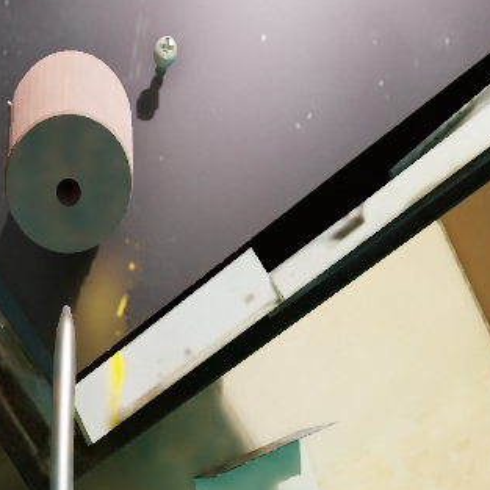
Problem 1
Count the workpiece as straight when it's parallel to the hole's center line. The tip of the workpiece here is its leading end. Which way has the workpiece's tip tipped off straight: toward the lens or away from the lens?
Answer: Toward the lens, by 7°.
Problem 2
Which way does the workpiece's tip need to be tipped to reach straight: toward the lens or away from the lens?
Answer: Away from the lens, by 7°.
